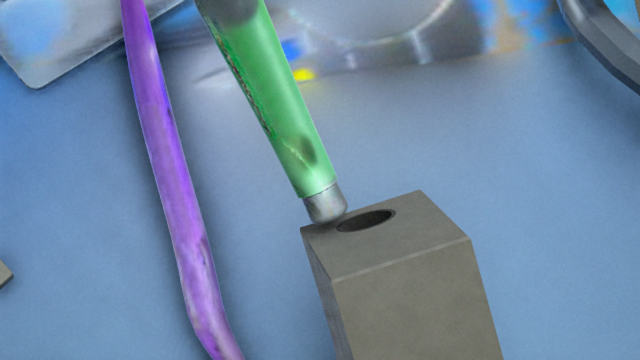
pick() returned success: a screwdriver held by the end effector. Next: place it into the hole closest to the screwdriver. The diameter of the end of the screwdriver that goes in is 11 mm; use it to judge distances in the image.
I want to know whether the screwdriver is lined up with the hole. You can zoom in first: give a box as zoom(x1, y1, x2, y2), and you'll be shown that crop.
zoom(190, 0, 460, 270)
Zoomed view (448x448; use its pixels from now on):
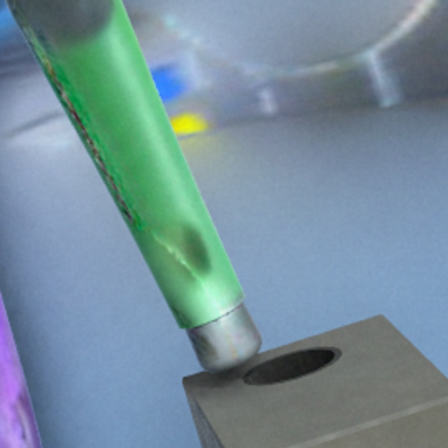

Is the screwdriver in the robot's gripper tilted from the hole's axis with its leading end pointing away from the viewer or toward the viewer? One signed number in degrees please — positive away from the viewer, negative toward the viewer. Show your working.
If it were straight, the screwdriver would be seen about 75° from end-on
It's seen about 77° from end-on
Its back end leans 77 - 75 = 2° away from the viewer, so its leading end points toward the viewer
Final answer: -2

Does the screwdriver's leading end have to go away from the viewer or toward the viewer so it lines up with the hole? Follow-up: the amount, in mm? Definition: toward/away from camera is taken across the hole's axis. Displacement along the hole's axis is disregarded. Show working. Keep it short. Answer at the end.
Leading end at (235, 361), hole at (292, 365)
Gap along the axis ≈ 2.5 mm
Pushed straight in, it lands at (240, 377)
Its miss has a component of 3.0 px away from the viewer
Scale that way ≈ 1.88 px/mm
Offset = 3.0 / 1.88 = 1.6 mm
Final answer: 1.6 mm toward

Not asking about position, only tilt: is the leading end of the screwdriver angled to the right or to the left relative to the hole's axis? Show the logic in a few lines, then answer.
Leading end at (235, 361)
50 mm back along its center line: (83, 43)
If it were straight, that would be at (136, 24)
The difference has a component of 56.2 px to the left
At about 7.25 px/mm, that's 56.2 / 7.25 = 7.8 mm
Its back end leans asin(7.8 / 50) = 9° that way, so its leading end points to the right
Final answer: right
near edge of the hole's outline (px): (296, 377)
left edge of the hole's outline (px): (249, 378)
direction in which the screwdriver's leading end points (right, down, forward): [0.42, 0.88, 0.21]
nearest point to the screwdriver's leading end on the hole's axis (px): (287, 349)
